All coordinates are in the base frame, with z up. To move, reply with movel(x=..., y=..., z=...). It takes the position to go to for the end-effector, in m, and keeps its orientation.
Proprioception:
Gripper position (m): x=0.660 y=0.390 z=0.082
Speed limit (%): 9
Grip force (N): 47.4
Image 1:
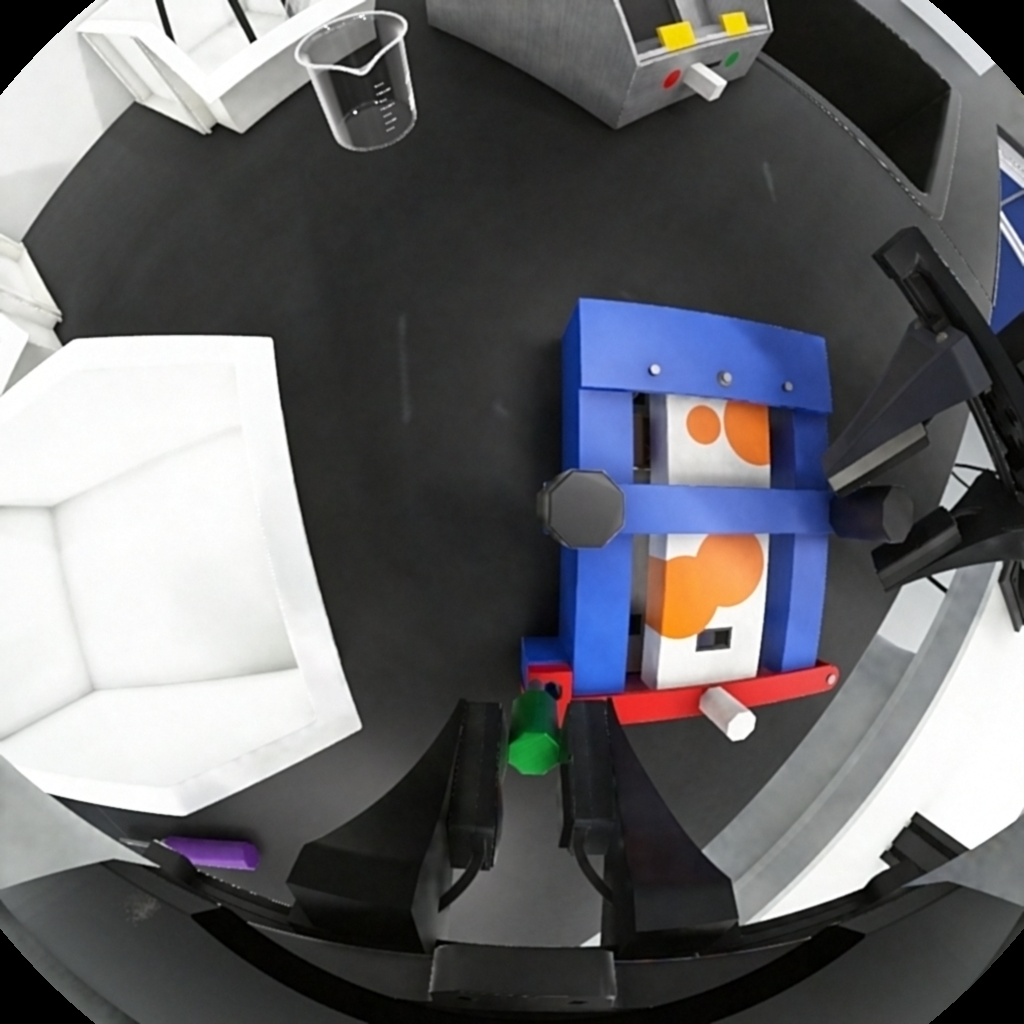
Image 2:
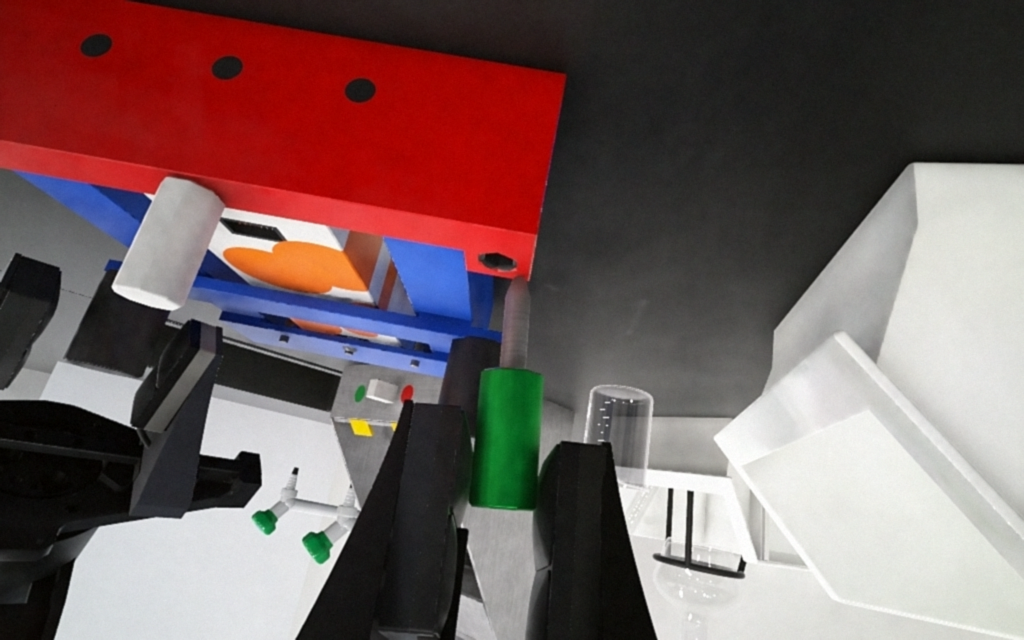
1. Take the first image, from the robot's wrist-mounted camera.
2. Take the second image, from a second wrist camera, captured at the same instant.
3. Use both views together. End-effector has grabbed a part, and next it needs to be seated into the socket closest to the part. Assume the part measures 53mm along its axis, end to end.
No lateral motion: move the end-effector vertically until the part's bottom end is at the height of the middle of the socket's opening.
movel(x=0.660, y=0.390, z=0.081)
